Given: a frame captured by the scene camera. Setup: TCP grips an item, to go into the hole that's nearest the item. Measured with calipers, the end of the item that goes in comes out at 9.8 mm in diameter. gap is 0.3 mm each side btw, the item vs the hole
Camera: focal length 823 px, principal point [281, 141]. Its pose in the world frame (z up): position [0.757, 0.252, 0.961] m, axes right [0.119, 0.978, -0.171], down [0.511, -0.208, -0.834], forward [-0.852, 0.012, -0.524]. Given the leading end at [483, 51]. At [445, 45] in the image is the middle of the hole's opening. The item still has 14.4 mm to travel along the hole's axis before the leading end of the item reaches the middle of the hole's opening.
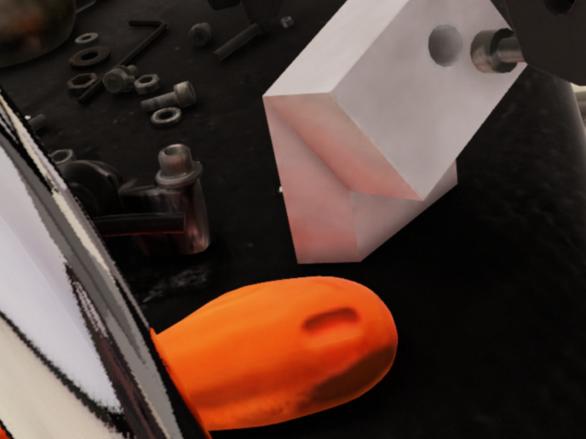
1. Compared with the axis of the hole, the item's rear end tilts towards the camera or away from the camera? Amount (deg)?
away, 7°
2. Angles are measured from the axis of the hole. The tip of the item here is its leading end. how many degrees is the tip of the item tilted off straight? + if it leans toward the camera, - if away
+7°
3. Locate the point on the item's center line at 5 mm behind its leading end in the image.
[501, 50]
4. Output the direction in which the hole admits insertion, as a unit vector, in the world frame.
[-0.82, -0.43, -0.37]
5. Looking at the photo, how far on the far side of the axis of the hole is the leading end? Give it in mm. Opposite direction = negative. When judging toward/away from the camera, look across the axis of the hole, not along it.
-1.2
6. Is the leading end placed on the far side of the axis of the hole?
no
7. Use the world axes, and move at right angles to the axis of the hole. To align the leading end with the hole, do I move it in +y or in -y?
+y
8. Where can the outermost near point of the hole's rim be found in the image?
[428, 47]
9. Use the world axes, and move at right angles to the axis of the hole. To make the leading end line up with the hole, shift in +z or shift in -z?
+z
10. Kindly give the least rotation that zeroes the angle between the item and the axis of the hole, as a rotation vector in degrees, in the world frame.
[4, -3, -5]
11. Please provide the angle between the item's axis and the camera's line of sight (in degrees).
48°
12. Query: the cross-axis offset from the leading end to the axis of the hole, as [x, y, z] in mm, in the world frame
[-1.5, 1.3, 1.9]
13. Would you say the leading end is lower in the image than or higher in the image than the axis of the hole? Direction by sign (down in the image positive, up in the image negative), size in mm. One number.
2.5
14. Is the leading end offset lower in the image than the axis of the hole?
yes
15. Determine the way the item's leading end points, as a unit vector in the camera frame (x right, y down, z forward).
[-0.56, -0.05, 0.83]
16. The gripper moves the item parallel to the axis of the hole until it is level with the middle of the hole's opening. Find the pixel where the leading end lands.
[442, 56]
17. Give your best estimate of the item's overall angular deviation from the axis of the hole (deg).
7°
